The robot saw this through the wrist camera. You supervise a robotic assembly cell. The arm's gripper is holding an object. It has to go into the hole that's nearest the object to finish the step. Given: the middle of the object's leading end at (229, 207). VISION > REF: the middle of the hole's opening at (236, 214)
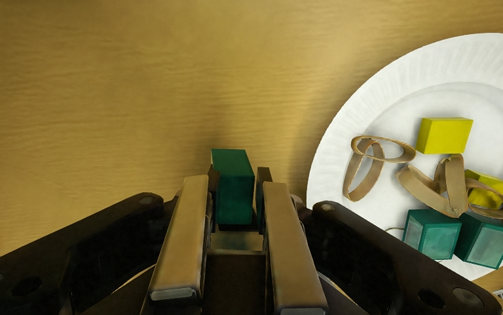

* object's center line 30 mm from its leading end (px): (229, 167)
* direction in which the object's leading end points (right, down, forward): [-0.04, 0.87, 0.49]
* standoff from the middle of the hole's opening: 5 mm
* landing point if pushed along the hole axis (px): (229, 214)
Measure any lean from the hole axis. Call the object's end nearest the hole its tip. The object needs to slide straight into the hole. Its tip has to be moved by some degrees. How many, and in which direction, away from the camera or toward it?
9.7 degrees, toward the camera.
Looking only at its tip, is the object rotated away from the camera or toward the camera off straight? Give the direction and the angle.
Away from the camera, 9.7°
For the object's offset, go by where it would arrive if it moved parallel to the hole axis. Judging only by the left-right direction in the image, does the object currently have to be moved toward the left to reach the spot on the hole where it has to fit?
No
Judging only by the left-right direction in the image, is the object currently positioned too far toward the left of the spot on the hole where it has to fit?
Yes
